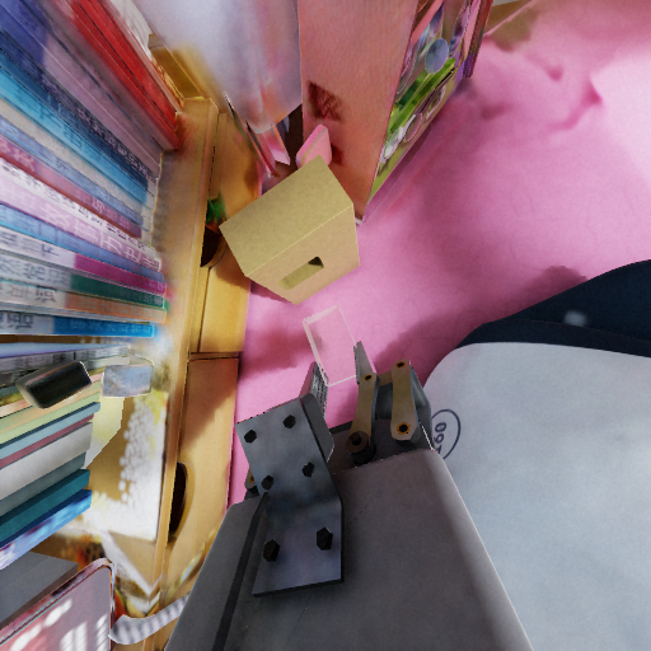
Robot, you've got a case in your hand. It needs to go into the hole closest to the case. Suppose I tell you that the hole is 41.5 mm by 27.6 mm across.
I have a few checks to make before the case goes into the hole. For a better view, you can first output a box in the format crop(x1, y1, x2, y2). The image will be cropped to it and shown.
crop(200, 220, 420, 440)
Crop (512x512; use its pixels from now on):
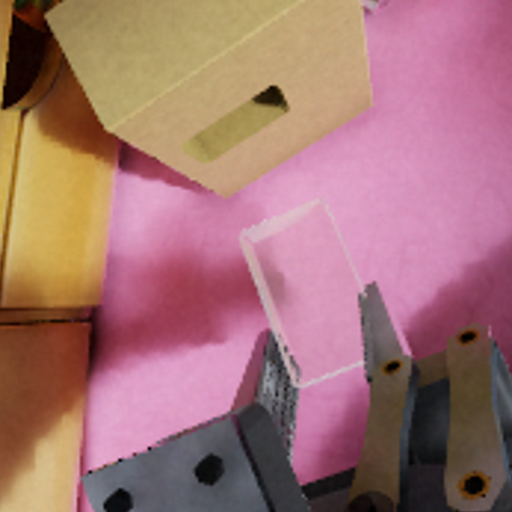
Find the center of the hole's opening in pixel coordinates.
(237, 127)
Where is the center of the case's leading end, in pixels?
(284, 219)
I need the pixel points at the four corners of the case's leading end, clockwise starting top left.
(234, 231), (322, 192), (329, 209), (250, 243)
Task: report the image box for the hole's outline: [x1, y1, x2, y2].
[176, 81, 292, 166]
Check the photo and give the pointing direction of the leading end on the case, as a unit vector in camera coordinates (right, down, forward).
[-0.36, -0.89, 0.27]
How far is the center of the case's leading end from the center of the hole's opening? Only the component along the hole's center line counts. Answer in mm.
33.9 mm
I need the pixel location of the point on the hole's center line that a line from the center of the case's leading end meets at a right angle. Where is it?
(283, 203)
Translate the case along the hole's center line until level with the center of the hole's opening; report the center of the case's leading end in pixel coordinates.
(243, 150)
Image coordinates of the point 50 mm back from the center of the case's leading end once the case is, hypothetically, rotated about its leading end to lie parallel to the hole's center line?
(348, 329)
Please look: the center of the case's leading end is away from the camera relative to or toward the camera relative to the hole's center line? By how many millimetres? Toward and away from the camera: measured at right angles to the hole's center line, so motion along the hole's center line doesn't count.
Unclear from this view: somewhere between 15.0 mm away and 27.0 mm away. I'd look again from closer, or from another side.
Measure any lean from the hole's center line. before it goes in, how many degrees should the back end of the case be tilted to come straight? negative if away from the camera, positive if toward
-6°
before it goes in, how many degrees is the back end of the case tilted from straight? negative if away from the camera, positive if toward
+6°
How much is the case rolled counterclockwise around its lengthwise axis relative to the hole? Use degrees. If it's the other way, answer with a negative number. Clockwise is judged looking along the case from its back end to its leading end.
-3
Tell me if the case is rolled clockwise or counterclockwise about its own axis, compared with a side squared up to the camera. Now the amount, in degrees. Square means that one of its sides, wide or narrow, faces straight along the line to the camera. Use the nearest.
counterclockwise, 5°
